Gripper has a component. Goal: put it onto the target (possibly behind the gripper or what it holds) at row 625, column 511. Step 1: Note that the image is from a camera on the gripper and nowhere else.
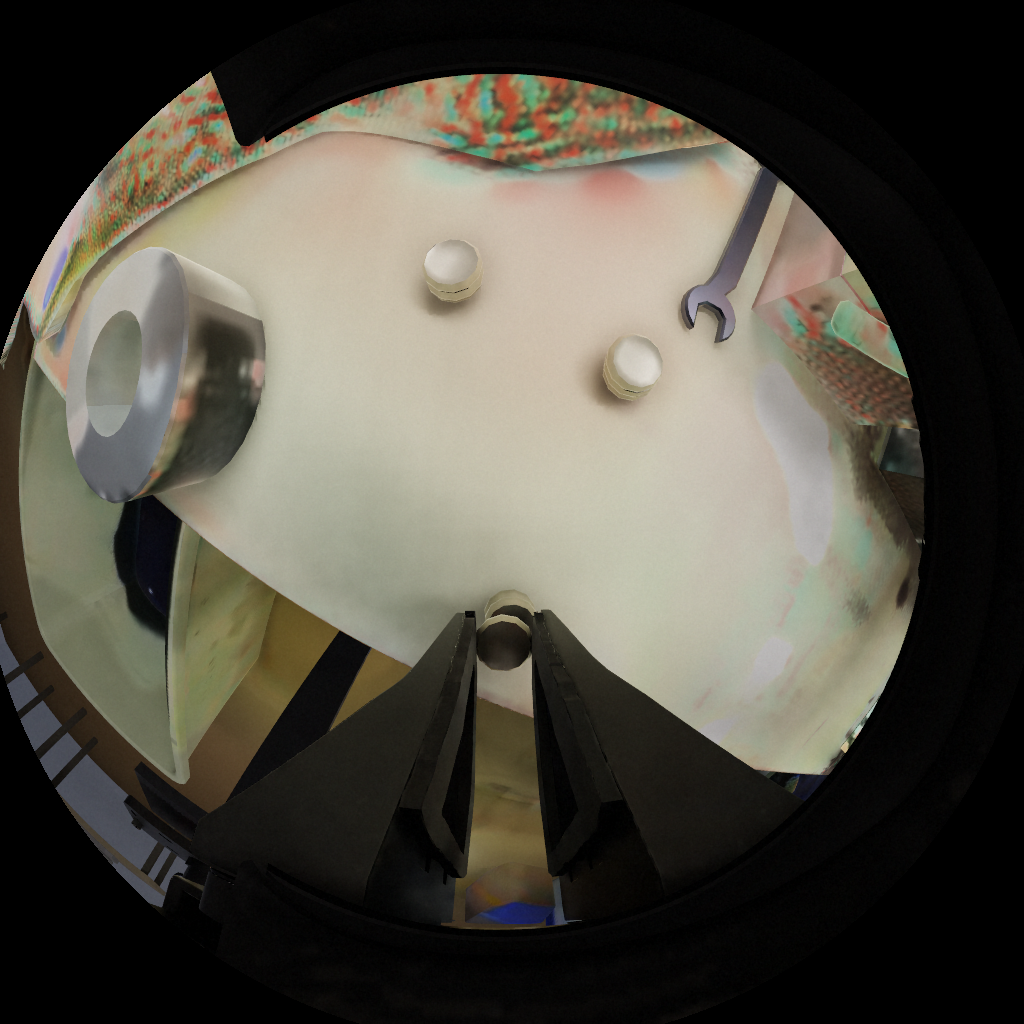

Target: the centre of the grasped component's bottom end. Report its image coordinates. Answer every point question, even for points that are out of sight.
(503, 641)
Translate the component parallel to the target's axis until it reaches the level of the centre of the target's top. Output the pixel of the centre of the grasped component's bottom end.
(503, 625)
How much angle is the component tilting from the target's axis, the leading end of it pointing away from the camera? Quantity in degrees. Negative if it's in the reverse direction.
15
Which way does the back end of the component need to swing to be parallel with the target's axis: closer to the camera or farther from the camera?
farther
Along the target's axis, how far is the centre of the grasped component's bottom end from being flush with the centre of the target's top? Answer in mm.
9 mm
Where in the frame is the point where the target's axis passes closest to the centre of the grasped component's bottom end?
(513, 641)
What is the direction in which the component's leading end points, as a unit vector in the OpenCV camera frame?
[-0.04, 0.05, 1.00]
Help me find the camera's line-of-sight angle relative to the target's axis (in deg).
30 degrees
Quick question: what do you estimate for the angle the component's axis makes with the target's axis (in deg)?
15 degrees
